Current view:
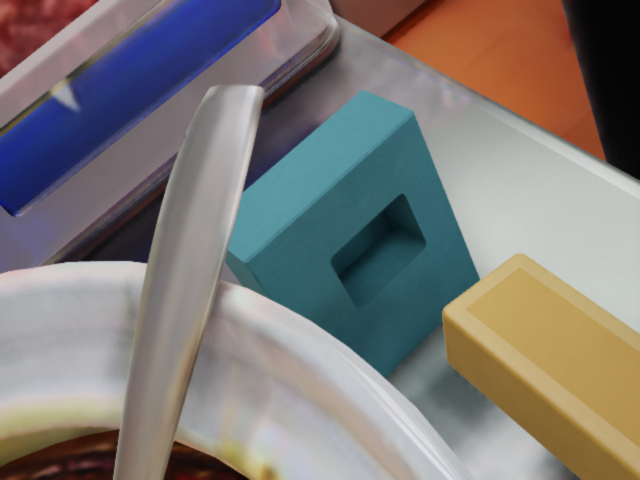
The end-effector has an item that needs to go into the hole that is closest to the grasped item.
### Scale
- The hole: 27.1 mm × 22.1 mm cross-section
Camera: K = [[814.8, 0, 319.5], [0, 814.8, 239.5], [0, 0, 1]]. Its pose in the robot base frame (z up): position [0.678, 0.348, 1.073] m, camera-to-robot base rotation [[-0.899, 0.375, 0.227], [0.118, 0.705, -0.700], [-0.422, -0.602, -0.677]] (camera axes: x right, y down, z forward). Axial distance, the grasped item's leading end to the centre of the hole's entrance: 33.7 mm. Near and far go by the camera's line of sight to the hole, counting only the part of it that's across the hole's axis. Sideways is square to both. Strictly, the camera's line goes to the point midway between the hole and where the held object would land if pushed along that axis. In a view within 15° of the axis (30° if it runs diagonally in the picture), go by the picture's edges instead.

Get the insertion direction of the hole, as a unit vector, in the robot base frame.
[0.54, -0.84, 0.00]
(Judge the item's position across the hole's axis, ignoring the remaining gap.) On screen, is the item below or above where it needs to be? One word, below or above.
above
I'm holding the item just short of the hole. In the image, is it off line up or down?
up
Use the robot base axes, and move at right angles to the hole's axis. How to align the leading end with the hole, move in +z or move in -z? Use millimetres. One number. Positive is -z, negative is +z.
-1.0
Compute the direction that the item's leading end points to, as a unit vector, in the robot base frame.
[0.49, -0.86, 0.14]
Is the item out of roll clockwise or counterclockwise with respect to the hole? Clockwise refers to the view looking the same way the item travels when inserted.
Clockwise
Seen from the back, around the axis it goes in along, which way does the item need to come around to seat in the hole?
Counterclockwise
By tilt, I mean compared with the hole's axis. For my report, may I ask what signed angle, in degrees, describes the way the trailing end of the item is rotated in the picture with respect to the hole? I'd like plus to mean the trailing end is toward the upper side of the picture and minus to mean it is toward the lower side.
-6°
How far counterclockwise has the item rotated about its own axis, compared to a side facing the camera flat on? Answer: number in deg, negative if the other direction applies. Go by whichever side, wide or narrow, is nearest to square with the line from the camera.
-28
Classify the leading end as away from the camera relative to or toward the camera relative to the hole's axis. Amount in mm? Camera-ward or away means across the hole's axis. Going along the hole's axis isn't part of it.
Away, 1.7 mm
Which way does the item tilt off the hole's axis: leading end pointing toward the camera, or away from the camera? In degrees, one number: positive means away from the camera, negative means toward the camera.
-7
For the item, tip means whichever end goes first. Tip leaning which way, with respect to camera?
Toward the camera.
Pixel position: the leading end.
(479, 305)
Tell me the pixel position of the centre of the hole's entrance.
(380, 252)
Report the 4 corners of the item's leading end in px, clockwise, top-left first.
(437, 308), (517, 247), (517, 302), (443, 361)
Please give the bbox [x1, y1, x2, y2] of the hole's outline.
[328, 191, 427, 311]
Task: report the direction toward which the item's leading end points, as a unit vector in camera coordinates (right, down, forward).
[-0.60, -0.51, 0.62]
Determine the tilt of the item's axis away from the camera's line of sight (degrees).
63°
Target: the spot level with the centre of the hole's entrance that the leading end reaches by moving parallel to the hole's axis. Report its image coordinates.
(388, 248)
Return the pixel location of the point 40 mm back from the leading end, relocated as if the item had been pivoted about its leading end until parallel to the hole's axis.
(623, 394)
